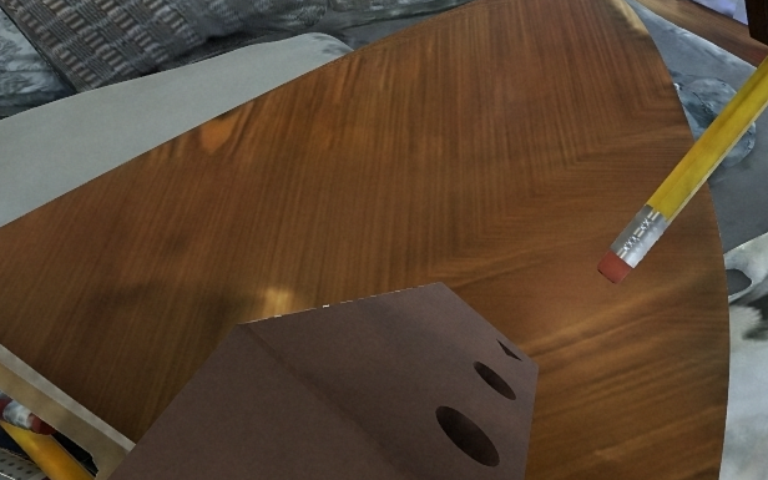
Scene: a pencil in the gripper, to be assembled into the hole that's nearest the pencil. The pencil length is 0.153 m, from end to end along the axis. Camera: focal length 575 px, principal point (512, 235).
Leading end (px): (605, 277)
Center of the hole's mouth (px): (494, 380)
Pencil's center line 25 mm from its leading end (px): (674, 193)
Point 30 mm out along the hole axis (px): (580, 277)
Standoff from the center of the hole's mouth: 34 mm
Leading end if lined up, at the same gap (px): (591, 265)
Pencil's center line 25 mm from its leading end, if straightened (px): (675, 194)
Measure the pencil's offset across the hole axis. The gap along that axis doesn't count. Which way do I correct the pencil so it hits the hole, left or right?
left
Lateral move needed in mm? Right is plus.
-4 mm
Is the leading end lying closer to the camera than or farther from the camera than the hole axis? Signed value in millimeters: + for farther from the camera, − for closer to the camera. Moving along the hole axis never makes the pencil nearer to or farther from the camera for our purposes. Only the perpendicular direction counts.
5
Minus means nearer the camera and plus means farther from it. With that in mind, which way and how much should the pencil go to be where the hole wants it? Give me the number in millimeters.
-5 mm
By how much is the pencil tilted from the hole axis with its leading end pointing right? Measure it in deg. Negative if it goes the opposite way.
1
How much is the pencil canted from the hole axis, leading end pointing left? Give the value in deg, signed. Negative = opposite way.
-1
